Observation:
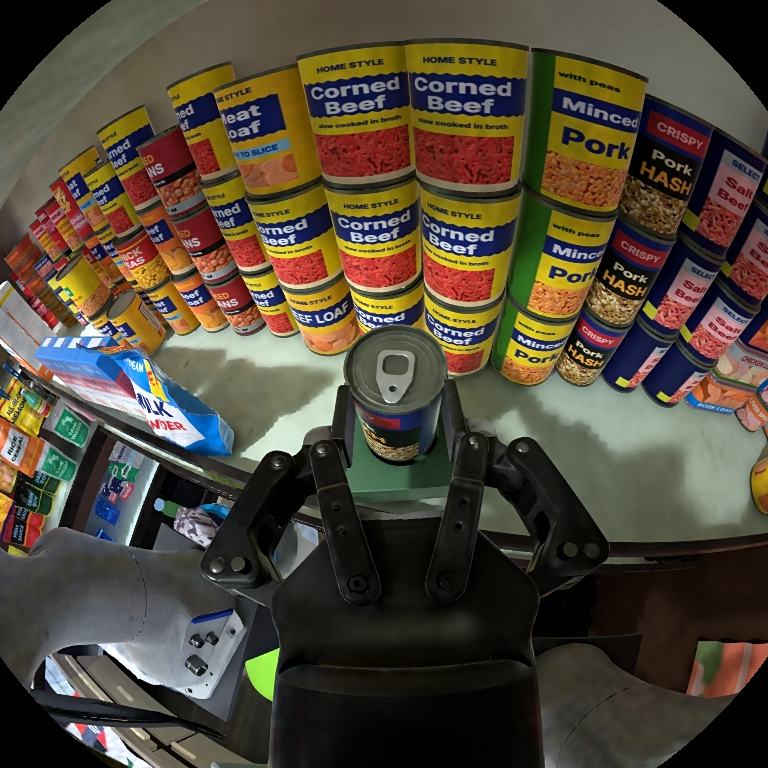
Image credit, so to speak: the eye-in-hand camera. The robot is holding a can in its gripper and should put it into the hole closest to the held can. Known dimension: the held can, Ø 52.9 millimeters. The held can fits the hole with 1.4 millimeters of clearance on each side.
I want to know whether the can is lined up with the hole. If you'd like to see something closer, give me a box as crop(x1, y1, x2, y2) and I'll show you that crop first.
crop(320, 320, 490, 490)
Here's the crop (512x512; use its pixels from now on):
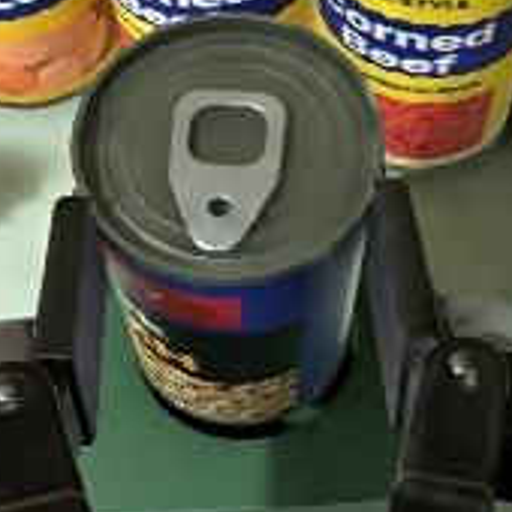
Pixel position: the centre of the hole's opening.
[245, 332]
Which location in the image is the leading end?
[240, 319]
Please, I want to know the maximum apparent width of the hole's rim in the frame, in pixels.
225
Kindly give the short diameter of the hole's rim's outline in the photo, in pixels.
203
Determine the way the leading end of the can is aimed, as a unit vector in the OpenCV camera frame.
[0.07, 0.49, 0.87]
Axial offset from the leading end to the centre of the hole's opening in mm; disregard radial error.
7.3 mm
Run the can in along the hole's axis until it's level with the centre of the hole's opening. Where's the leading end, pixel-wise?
[243, 332]
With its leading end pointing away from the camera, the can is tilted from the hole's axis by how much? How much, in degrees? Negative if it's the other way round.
3
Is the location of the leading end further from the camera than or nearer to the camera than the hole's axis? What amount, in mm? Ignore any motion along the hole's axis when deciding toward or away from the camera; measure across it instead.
0.2 mm further
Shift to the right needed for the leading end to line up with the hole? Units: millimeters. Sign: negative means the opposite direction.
0.6
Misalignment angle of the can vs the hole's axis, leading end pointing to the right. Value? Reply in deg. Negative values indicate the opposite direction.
-3
